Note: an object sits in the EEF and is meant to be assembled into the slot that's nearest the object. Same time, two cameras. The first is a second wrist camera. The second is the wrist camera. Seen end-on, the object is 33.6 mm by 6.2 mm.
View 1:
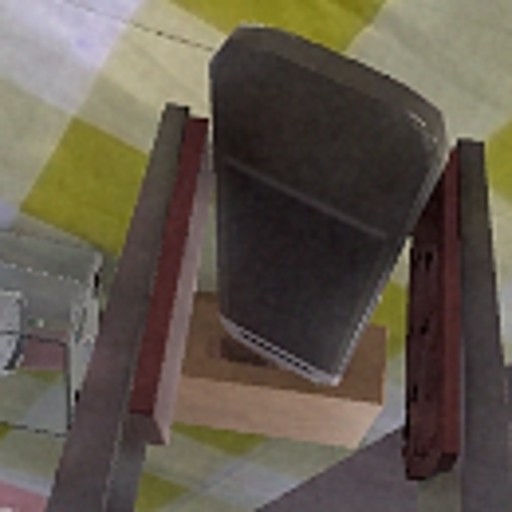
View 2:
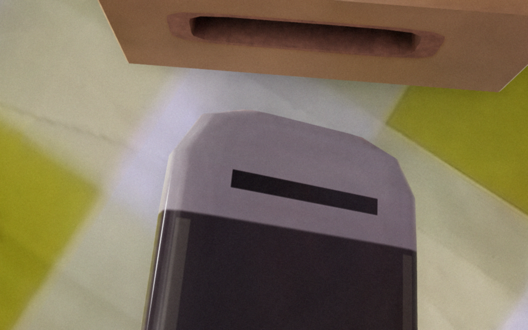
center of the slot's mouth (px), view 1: (279, 355)
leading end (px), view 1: (279, 353)
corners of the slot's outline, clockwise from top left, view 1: (220, 335), (341, 352), (339, 376), (216, 359)
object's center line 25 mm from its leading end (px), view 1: (285, 321)
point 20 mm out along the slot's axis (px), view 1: (283, 331)
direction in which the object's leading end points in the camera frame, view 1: [-0.03, 0.47, 0.88]
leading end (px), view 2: (302, 128)
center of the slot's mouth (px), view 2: (304, 36)
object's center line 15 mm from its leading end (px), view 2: (295, 241)
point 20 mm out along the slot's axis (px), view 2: (296, 162)
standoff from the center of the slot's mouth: 16.9 mm
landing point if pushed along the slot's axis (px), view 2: (309, 17)
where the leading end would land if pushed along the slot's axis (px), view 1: (276, 373)
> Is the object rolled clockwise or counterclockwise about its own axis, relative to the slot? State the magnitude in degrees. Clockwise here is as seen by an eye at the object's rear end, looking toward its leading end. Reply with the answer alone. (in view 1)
21 degrees clockwise
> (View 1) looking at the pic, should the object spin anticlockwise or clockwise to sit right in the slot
anticlockwise
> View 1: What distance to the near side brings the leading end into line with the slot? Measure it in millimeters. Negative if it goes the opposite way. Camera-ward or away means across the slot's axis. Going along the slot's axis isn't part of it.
-5.0
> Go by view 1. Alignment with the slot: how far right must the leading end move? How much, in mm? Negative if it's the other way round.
0.1
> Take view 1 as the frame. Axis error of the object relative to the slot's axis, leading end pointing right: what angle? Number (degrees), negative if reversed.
-1
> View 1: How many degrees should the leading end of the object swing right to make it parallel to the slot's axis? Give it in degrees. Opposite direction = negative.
1
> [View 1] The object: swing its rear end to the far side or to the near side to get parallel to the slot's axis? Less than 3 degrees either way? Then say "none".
none
